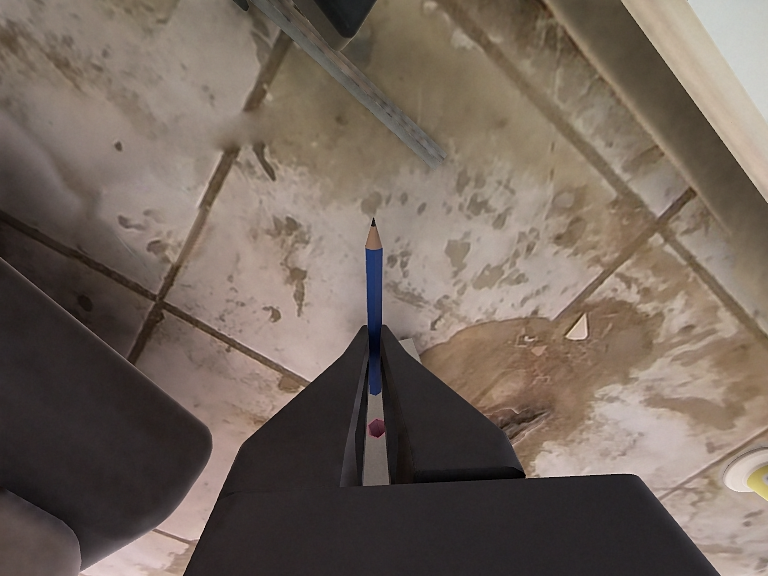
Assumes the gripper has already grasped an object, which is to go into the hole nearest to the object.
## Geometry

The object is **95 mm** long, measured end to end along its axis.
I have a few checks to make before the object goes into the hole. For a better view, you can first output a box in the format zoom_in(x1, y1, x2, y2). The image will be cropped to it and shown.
zoom_in(330, 340, 440, 450)
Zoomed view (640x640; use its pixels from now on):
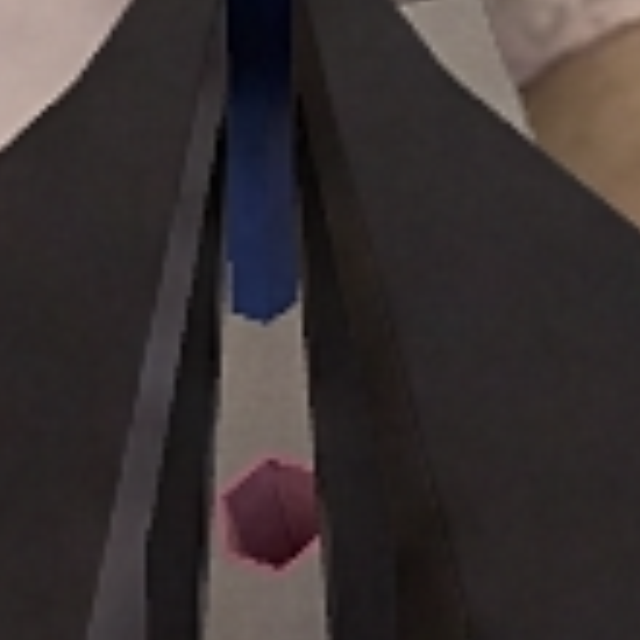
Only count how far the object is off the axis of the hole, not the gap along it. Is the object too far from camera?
Yes
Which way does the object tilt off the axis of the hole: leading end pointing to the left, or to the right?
Left
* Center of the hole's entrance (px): (274, 512)
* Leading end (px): (261, 291)
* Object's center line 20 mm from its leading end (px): (260, 143)
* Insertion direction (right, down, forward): [0.15, 0.83, 0.54]
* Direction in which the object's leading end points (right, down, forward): [-0.01, 0.87, 0.50]
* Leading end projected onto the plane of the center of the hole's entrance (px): (316, 482)
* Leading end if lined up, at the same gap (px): (213, 321)
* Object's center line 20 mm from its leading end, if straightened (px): (223, 155)
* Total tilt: 10.0°
